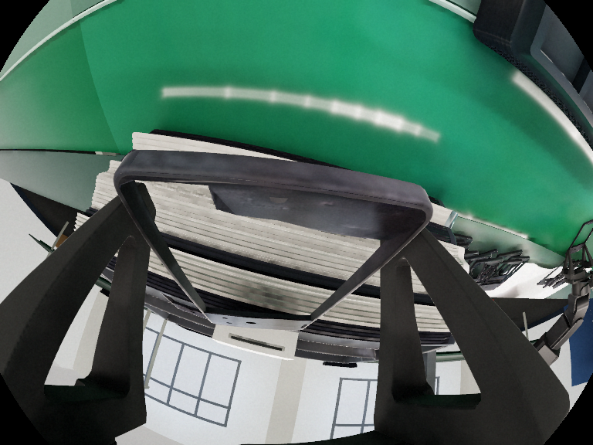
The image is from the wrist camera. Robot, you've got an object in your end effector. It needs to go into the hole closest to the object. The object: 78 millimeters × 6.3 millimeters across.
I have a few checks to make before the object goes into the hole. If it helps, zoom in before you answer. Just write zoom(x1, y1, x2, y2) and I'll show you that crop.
zoom(120, 100, 440, 420)
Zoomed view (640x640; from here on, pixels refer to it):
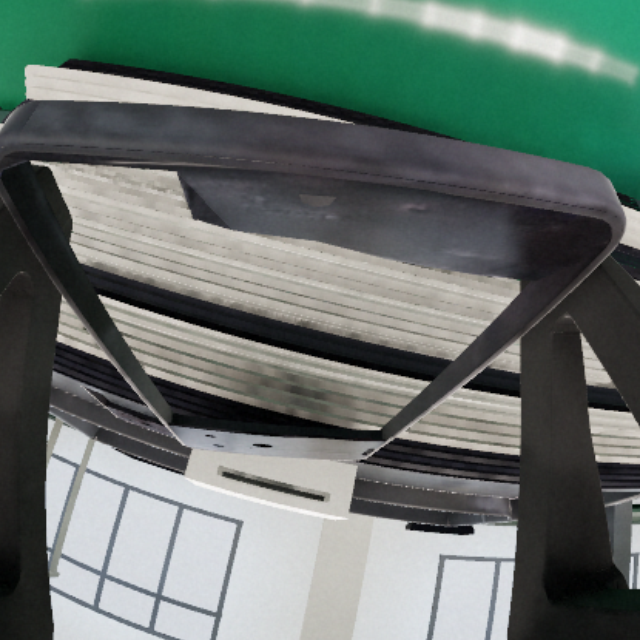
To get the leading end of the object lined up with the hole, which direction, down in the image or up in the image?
Down
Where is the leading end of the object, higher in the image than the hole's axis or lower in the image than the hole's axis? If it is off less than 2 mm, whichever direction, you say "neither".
Higher
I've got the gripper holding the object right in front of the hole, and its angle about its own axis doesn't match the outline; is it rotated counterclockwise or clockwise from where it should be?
It's rotated 11° counterclockwise from where it should be.
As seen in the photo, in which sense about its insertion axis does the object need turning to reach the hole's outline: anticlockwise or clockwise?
clockwise
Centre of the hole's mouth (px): (273, 485)
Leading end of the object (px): (274, 450)
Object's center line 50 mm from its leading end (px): (277, 426)
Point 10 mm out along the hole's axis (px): (273, 483)
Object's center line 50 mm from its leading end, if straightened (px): (277, 426)
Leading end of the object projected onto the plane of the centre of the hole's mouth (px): (271, 478)
